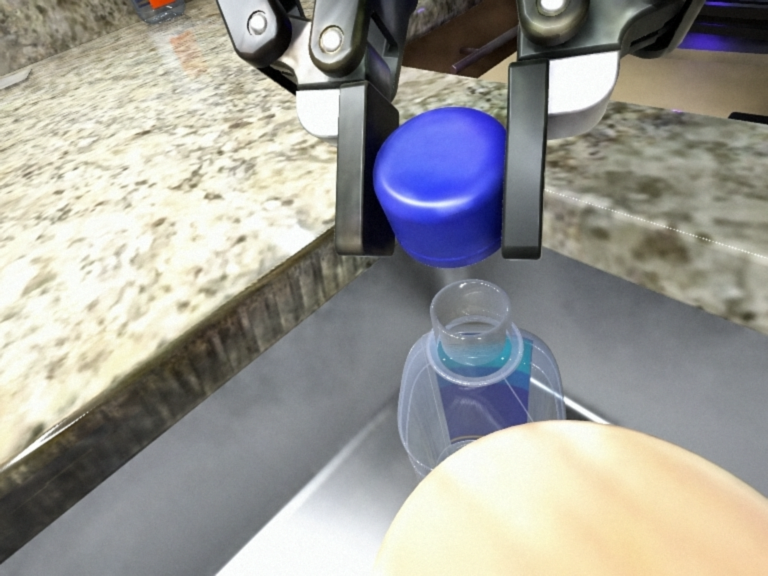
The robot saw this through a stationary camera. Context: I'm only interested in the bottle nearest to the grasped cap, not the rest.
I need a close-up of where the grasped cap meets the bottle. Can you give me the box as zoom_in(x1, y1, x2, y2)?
zoom_in(270, 90, 590, 410)
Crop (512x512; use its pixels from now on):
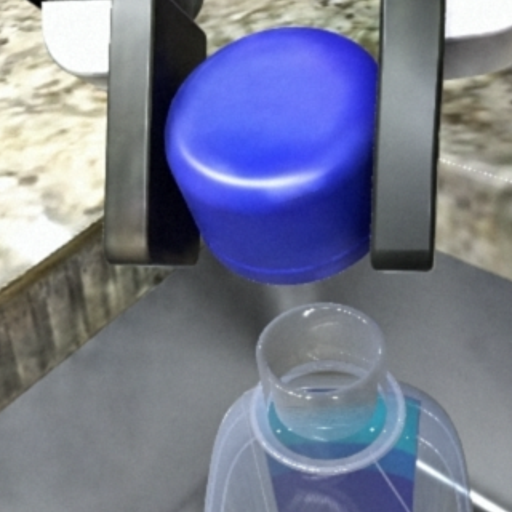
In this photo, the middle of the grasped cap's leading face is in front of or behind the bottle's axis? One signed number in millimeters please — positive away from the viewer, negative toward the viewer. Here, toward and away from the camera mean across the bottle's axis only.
-2.2
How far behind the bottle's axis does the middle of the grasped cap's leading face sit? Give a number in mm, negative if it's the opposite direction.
-2.2
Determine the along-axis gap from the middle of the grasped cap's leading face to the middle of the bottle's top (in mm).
38.4 mm
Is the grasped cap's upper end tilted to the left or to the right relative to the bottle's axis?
left
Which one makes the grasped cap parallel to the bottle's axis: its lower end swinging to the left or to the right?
left
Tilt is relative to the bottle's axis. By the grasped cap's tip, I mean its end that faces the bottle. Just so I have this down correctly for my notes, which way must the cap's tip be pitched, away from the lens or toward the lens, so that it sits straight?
Toward
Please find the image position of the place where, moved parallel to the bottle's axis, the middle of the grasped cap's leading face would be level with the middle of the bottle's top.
(312, 357)
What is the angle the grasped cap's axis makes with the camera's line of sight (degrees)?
36°
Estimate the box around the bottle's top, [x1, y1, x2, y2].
[256, 302, 386, 399]
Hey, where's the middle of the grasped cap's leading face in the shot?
(294, 198)
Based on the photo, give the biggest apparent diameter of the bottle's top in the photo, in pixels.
131 px
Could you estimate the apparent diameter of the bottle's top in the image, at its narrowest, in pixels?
96 px
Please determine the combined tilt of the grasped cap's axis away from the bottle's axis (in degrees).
18°
